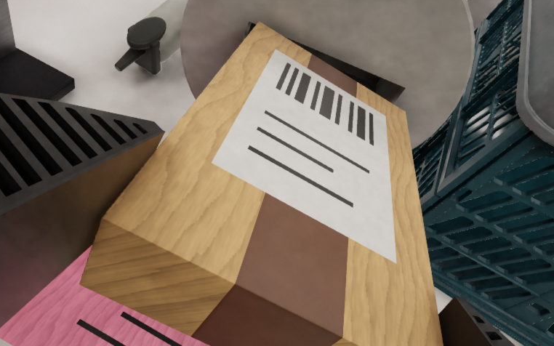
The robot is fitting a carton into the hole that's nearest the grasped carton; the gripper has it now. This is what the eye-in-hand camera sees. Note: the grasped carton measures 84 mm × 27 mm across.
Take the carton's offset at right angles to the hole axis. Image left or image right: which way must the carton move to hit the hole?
Image left
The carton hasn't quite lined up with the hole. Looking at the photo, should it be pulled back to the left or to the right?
It should be pulled back to the left.
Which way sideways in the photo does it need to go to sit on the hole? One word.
left
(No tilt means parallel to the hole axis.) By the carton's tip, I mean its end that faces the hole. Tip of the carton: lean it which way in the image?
Left
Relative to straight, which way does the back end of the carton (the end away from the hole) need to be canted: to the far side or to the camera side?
Far side
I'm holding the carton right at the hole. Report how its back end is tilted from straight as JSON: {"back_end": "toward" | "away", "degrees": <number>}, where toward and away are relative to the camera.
{"back_end": "toward", "degrees": 11}
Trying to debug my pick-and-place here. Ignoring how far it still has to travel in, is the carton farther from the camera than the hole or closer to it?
Farther
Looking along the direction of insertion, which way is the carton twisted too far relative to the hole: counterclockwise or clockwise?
clockwise
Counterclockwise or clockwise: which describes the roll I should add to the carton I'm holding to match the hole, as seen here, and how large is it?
Counterclockwise, 6°.
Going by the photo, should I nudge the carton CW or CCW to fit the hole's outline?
Nudge it 6° CCW.
